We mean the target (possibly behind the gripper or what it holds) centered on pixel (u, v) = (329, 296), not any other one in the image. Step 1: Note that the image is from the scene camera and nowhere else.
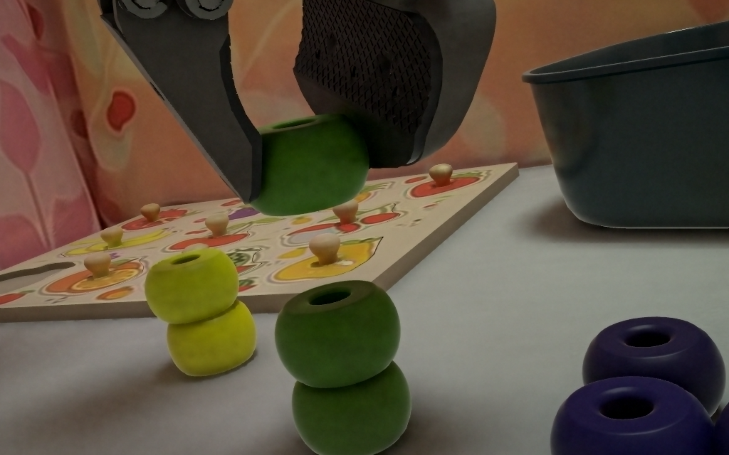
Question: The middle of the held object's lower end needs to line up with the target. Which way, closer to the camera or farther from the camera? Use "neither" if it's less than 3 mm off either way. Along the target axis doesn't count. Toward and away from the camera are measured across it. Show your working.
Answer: Leading end at [310, 202], target at [329, 296]
Gap along the axis ≈ 23.9 mm
Pushed straight on, it lands at [332, 297]
Its miss has a component of 2.4 px closer to the camera
Scale that way ≈ 1.21 px/mm
Offset = 2.4 / 1.21 = 2.0 mm
Final answer: neither
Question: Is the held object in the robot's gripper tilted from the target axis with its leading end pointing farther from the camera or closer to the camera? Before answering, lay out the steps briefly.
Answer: If it were straight, the held object would be seen about 80° from end-on
It's seen about 78° from end-on
Its top leans 80 - 78 = 2° closer to the camera, so its leading end points farther from the camera
Final answer: farther
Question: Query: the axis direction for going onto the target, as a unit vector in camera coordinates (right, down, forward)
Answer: [0.21, 0.95, 0.22]
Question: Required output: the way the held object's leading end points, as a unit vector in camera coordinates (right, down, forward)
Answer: [0.18, 0.95, 0.25]
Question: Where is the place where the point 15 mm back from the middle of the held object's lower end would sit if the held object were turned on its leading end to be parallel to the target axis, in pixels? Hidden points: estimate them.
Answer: [295, 140]
